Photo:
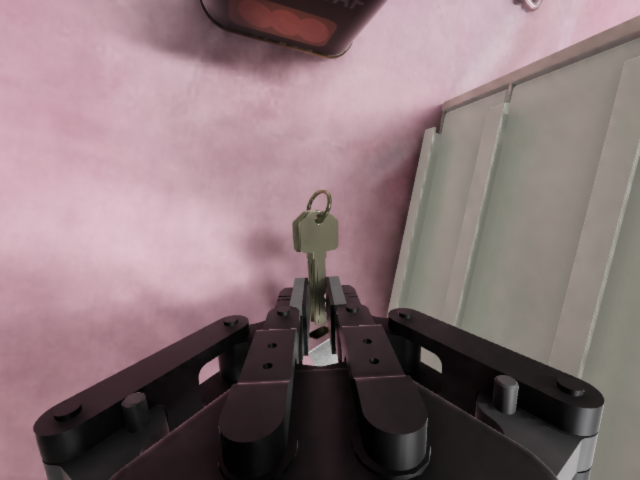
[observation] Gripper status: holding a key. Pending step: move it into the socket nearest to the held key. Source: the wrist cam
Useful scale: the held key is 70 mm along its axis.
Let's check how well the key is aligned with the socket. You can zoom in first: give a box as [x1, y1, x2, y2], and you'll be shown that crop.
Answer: [270, 260, 370, 360]
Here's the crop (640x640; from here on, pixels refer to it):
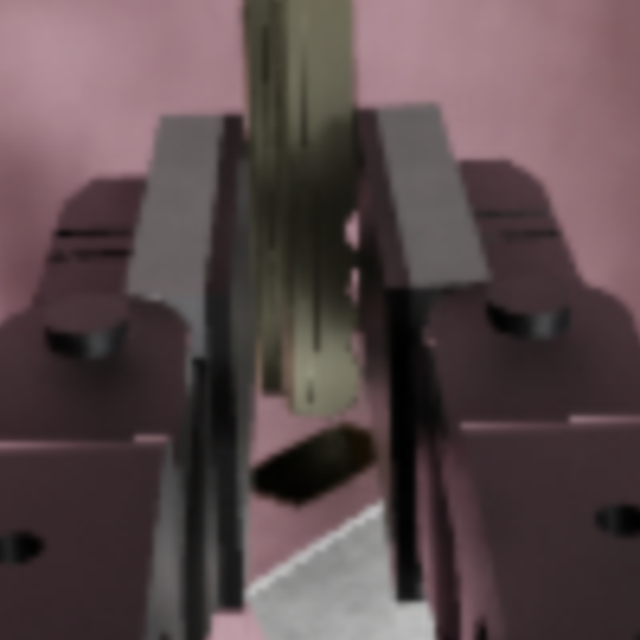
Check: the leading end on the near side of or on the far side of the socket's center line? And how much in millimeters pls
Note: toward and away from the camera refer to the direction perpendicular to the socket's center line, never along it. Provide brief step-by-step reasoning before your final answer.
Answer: Leading end at [305, 405], socket at [316, 463]
Gap along the axis ≈ 4.3 mm
Pushed straight in, it lands at [324, 448]
Its miss has a component of 9.2 px to the far side
Scale that way ≈ 5.97 px/mm
Offset = 9.2 / 5.97 = 1.5 mm
Final answer: far side, 1.5 mm
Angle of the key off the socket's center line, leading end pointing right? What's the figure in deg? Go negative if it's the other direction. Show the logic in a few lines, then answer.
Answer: Leading end at [305, 405]
30 mm back along its center line: [296, 60]
If it were straight, that would be at [167, 87]
The difference has a component of 128.2 px right
At about 12.65 px/mm, that's 128.2 / 12.65 = 10.1 mm
Its back end leans asin(10.1 / 30) = 20° that way, so its leading end points left
Final answer: -20
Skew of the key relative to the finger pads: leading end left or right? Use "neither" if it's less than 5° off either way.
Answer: neither
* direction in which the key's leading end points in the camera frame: [0.02, 0.97, 0.23]
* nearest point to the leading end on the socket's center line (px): [296, 418]
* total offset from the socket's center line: 1.9 mm
